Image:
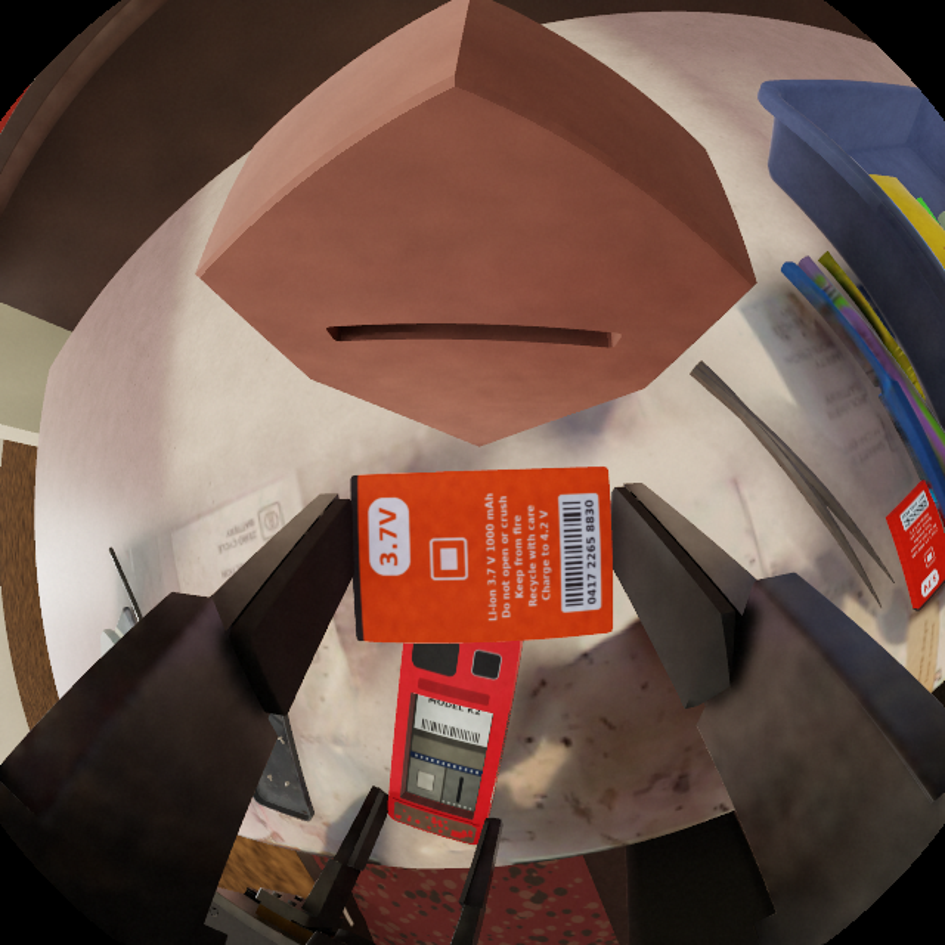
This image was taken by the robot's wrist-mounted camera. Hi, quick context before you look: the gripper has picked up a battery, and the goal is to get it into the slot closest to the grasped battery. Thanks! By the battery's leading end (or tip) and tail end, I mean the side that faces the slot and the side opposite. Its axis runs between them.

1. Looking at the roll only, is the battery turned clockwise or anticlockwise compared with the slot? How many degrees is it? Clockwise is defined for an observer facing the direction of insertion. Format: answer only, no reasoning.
1° clockwise
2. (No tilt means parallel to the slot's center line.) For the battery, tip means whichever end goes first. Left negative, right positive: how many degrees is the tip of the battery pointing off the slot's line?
-4°
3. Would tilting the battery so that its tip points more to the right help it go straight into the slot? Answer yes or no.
yes
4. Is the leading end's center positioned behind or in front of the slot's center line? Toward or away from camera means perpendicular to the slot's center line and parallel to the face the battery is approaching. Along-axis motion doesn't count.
Behind
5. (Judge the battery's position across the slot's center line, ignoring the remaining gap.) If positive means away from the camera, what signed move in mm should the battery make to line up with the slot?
-16 mm
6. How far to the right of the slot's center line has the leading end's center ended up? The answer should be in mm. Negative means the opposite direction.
2
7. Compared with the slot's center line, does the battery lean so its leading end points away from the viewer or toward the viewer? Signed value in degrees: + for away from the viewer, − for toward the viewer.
-1
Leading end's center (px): (479,471)
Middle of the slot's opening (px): (472,332)
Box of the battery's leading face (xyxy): [348, 465, 609, 477]
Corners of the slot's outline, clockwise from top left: (324,327), (623,333), (613,348), (335,341)
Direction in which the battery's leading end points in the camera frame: [-0.03, -0.99, 0.12]
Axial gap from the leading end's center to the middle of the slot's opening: 22 mm
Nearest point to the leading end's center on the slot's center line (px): (466,457)
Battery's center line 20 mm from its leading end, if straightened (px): (475,572)
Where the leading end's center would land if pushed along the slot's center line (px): (483,366)
